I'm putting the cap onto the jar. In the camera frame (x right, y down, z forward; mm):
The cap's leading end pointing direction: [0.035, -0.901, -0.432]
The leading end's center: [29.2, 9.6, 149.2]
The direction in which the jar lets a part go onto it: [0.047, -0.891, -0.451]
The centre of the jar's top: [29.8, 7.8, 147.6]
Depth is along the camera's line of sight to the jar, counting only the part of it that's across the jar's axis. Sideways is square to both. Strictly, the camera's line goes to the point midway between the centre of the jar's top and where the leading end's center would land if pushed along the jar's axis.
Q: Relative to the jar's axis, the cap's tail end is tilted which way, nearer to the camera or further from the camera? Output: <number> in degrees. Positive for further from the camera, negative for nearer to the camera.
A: -1
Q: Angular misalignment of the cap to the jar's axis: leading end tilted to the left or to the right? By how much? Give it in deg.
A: 1 degree left
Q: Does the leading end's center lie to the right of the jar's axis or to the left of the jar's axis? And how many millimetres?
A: 0.6 mm left
